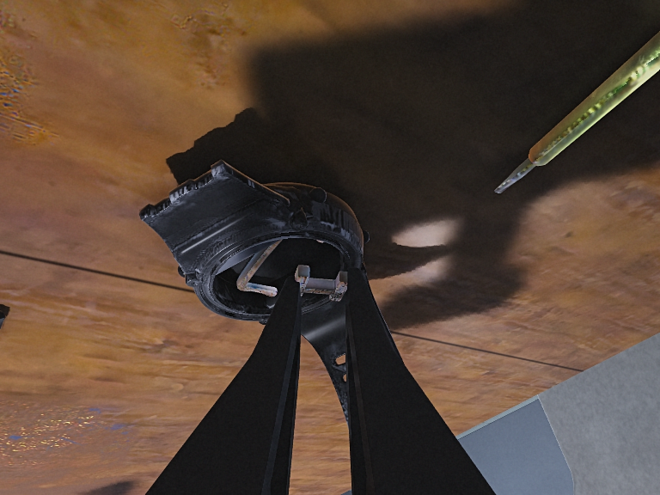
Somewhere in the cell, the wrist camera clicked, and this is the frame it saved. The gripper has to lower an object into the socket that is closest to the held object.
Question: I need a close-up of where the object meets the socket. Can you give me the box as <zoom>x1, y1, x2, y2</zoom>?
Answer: <zoom>140, 110, 490, 460</zoom>
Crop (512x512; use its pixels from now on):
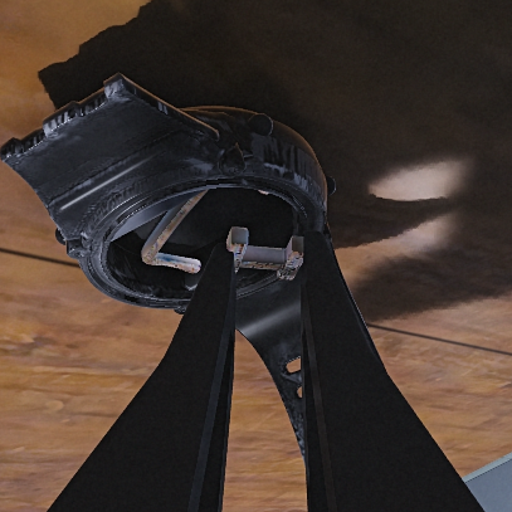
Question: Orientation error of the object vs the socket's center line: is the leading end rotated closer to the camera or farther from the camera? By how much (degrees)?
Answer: 4 degrees closer
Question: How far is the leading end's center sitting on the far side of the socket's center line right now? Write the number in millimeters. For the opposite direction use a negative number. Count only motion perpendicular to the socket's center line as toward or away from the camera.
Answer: -1
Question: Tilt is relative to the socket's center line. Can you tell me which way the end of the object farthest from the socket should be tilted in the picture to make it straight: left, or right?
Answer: Right
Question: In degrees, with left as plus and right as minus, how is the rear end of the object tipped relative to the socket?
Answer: +13°
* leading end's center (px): (263, 245)
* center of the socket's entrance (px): (206, 247)
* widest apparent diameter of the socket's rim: 199 px
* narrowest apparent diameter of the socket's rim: 104 px
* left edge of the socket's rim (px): (109, 270)
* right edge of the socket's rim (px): (302, 224)
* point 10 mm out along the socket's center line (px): (216, 294)
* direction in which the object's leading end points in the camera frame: [0.01, -0.87, 0.49]
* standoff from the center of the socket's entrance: 3 mm
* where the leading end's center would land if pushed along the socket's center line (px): (260, 231)
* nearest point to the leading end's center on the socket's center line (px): (209, 261)
